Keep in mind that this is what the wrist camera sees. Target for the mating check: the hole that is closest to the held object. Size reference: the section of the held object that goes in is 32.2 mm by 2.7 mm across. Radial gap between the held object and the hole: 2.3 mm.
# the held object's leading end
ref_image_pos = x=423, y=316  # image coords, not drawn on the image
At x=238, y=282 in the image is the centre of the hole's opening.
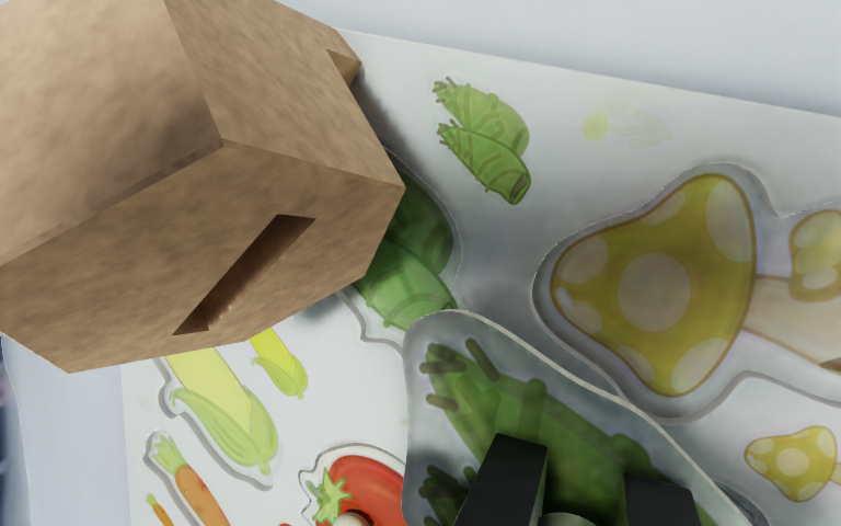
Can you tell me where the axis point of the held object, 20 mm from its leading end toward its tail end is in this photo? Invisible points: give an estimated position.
x=487, y=427
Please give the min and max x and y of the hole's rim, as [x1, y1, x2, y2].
[170, 213, 317, 336]
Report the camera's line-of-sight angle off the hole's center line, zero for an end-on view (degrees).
65°
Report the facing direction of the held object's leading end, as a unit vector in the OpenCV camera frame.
[-0.50, -0.84, 0.23]
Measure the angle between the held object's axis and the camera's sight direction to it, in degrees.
84°
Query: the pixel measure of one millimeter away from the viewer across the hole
2.8
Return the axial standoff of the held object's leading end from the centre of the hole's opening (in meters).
0.0195 m
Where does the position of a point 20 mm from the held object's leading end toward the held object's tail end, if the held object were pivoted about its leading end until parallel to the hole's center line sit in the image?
x=484, y=431
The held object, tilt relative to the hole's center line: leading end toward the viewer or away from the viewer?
toward
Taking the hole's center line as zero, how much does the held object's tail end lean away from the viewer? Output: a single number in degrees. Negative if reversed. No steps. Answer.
4
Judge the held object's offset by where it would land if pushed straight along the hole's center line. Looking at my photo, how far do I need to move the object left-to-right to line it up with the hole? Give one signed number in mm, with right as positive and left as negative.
-25.2 mm
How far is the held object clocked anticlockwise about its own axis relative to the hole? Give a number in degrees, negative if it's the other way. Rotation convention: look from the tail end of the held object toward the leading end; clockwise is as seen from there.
-9
